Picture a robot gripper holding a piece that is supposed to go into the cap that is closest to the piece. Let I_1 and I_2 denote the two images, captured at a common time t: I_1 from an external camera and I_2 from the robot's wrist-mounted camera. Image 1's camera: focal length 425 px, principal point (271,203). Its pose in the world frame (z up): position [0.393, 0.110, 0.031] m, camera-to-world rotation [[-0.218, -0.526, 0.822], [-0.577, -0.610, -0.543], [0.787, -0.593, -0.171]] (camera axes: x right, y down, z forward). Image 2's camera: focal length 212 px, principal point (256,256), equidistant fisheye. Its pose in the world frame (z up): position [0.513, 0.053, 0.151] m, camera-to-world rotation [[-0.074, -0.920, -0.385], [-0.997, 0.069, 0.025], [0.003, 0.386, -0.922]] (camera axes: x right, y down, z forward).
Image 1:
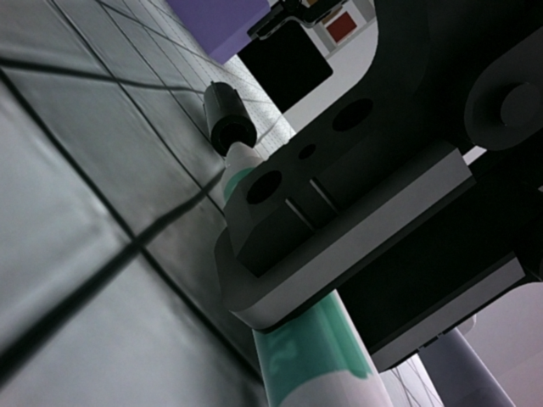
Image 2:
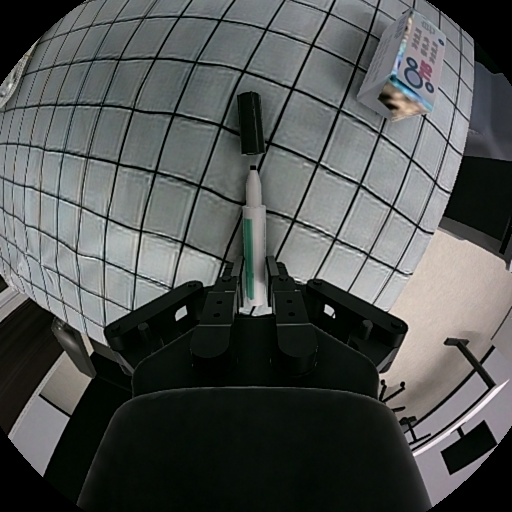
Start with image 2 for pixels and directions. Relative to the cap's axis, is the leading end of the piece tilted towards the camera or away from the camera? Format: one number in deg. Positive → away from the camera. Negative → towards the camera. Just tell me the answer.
1

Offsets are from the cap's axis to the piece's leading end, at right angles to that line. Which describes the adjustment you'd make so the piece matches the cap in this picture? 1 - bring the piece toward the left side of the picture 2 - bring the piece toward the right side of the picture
2

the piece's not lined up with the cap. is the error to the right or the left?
to the left
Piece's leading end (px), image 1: (236,145)
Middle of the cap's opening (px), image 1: (234,137)
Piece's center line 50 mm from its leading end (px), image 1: (265,227)
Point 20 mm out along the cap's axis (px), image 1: (244,164)
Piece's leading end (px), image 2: (253,165)
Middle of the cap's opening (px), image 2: (253,154)
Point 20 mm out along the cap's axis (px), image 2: (255,183)
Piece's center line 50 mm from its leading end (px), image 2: (254,238)
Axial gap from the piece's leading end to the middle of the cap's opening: 7.6 mm
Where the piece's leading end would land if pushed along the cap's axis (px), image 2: (252,154)
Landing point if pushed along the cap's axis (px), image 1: (232,136)

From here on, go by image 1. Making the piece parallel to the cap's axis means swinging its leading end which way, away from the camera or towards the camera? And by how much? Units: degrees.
Towards, 3 degrees

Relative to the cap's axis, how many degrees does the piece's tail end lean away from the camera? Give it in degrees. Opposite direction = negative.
-3
